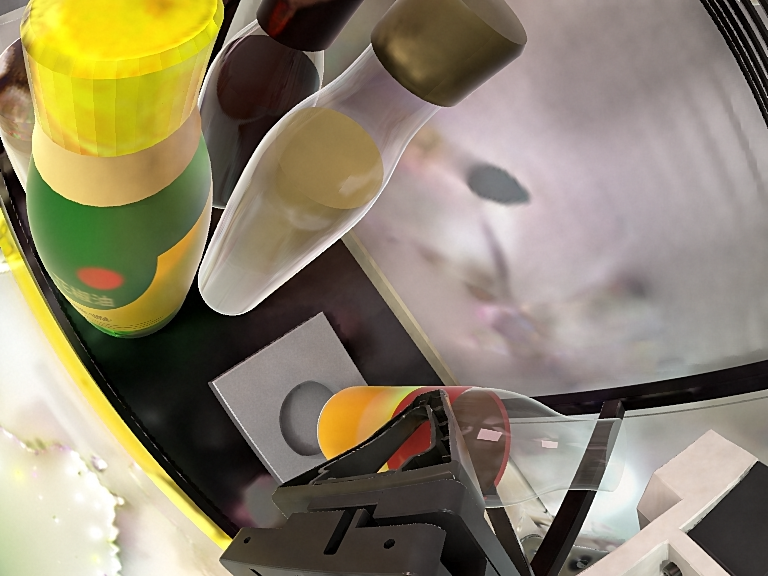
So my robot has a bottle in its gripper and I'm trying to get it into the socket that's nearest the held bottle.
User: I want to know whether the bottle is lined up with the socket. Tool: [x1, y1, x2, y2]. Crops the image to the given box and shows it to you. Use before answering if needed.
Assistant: [210, 106, 680, 576]
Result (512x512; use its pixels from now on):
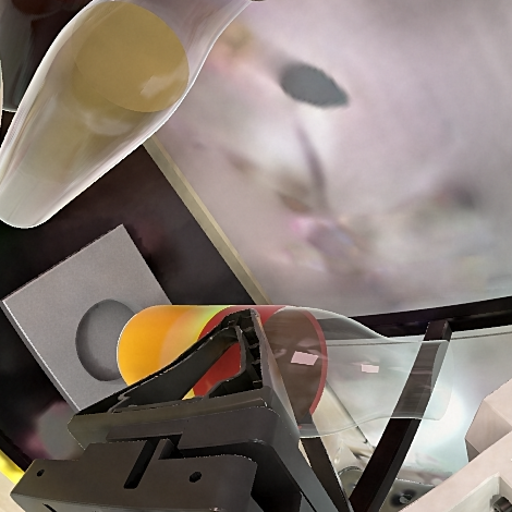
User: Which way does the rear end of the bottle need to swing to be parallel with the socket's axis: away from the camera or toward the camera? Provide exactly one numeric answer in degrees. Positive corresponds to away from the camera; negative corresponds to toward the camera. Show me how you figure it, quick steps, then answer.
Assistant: Leading end at [154, 351]
50 mm back along its center line: [214, 361]
If it were straight, that would be at [205, 356]
The difference has a component of 9.9 px away from the camera
At about 1.73 px/mm, that's 9.9 / 1.73 = 5.7 mm
Its rear end leans asin(5.7 / 50) = 7° that way, so its leading end points toward the camera
Answer: -7
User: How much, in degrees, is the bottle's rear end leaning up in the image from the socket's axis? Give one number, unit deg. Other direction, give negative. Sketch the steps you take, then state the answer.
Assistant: Leading end at [154, 351]
50 mm back along its center line: [214, 361]
If it were straight, that would be at [205, 356]
The difference has a component of 4.1 px down in the image
At about 2.09 px/mm, that's 4.1 / 2.09 = 2.0 mm
Its rear end leans asin(2.0 / 50) = 2° that way, so its leading end points up in the image
Answer: -2
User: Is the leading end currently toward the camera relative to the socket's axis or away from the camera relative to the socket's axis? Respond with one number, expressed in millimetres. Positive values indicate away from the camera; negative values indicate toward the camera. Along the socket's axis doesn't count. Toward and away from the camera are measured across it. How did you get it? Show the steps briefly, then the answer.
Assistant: Leading end at [154, 351], socket at [117, 341]
Gap along the axis ≈ 31.9 mm
Pushed straight in, it lands at [130, 348]
Its miss has a component of 12.9 px away from the camera
Scale that way ≈ 1.46 px/mm
Offset = 12.9 / 1.46 = 8.8 mm
Answer: 8.8
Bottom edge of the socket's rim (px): [113, 384]
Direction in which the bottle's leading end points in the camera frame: [-0.63, 0.18, 0.75]
